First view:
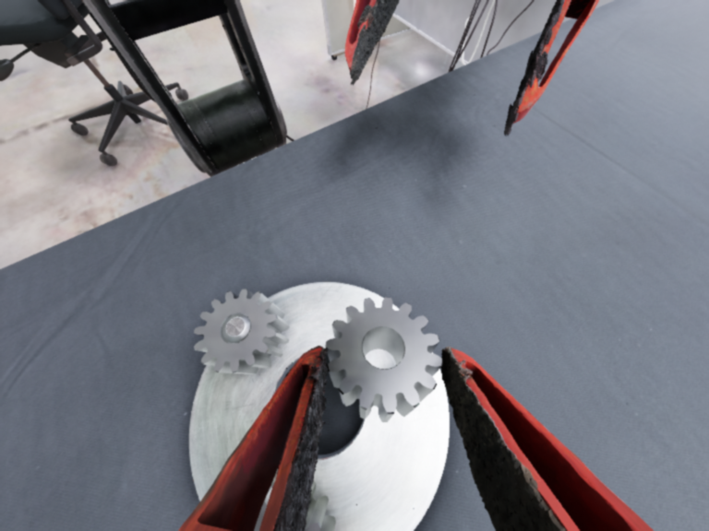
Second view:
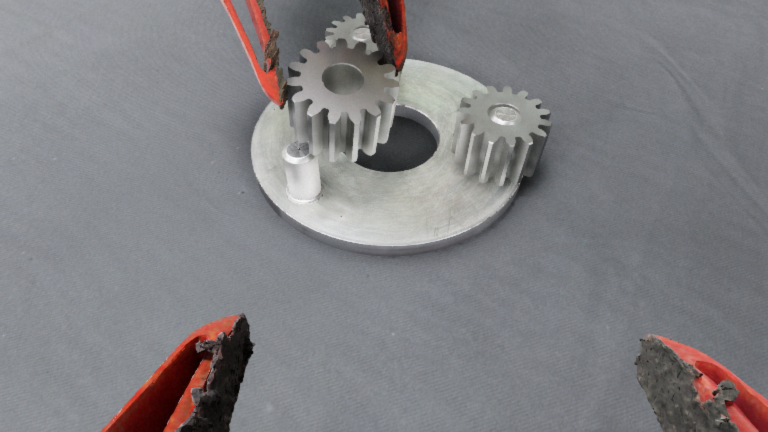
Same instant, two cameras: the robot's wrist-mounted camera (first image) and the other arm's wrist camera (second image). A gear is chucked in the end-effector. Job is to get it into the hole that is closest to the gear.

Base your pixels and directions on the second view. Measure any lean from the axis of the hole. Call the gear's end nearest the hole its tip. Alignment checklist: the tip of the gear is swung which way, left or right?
left

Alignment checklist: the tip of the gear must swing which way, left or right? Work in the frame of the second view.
right

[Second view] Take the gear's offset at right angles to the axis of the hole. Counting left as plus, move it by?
-21.7 mm

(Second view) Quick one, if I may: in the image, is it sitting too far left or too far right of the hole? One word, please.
left

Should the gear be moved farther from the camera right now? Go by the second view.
Yes

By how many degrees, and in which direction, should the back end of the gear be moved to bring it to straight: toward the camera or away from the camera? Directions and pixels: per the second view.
12°, away from the camera

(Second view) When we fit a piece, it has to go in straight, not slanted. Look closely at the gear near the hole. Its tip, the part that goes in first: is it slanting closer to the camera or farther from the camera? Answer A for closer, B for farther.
B

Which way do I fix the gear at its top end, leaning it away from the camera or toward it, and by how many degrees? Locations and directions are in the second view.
Away from the camera, 12°
